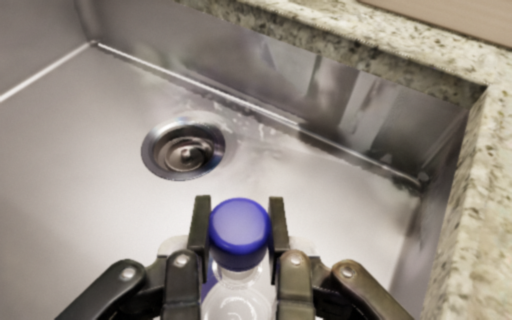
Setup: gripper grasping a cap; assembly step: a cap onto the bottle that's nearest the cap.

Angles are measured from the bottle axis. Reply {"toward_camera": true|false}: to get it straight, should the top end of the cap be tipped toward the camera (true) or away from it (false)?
{"toward_camera": true}
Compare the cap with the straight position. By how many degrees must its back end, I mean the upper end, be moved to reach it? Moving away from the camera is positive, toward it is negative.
-3°
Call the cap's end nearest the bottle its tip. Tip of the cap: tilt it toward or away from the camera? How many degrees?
Away, 3°
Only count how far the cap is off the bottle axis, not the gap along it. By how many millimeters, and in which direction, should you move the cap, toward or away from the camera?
3 mm away from the camera
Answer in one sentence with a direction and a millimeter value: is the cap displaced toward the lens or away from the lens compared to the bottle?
It is displaced 3 mm toward the lens.
